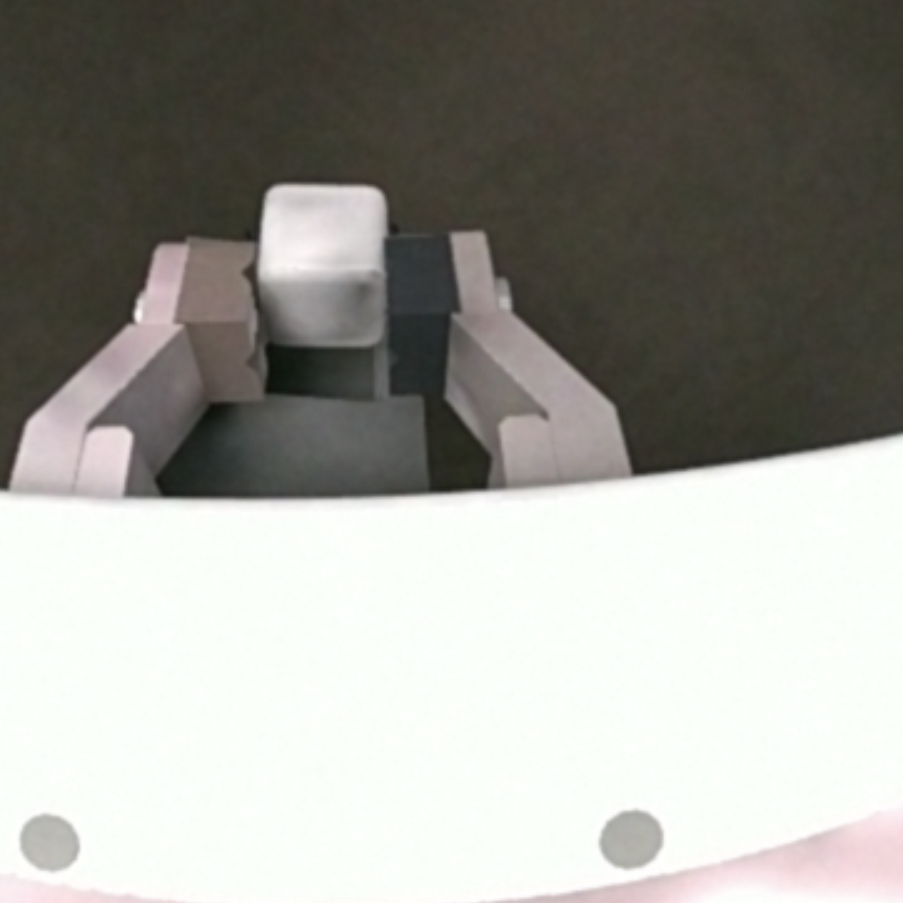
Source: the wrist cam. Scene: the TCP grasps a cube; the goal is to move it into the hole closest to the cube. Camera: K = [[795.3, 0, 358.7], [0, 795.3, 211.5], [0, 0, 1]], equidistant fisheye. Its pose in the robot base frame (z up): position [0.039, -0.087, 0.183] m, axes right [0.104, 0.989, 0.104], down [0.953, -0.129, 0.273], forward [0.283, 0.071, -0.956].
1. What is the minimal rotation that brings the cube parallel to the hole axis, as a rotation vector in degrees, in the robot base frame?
[-4, 3, -7]

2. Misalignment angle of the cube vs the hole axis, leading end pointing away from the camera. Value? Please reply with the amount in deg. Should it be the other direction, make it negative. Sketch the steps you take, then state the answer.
Leading end at x=323, y=303
10 mm back along its center line: x=324, y=263
If it were straight, that would be at x=333, y=265
The difference has a component of 0.6 px away from the camera
At about 5.06 px/mm, that's 0.6 / 5.06 = 0.1 mm
Its back end leans asin(0.1 / 10) = 1° that way, so its leading end points towards the camera
Final answer: -1

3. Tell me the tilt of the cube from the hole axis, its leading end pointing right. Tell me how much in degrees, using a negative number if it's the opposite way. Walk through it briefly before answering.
Leading end at x=323, y=303
10 mm back along its center line: x=324, y=263
If it were straight, that would be at x=333, y=265
The difference has a component of 9.5 px left
At about 6.58 px/mm, that's 9.5 / 6.58 = 1.4 mm
Its back end leans asin(1.4 / 10) = 8° that way, so its leading end points right
Final answer: +8

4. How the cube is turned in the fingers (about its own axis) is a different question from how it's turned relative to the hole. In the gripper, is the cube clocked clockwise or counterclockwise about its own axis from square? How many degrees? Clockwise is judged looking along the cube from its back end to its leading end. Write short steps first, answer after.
Across its leading end, its midline runs from x=268, y=303 to x=379, y=304
Square in the fingers, that would run from x=268, y=303 to x=379, y=304
So it's rolled about 0°
Final answer: 0°

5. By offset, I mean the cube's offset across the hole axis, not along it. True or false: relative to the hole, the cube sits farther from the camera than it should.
True

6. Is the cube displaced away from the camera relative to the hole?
Yes
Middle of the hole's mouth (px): x=317, y=336
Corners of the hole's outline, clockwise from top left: x=251, y=274, x=384, y=287, x=389, y=403, x=241, y=391
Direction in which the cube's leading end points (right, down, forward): [-0.04, 0.71, 0.71]
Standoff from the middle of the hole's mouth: 7.3 mm
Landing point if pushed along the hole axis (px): x=317, y=328
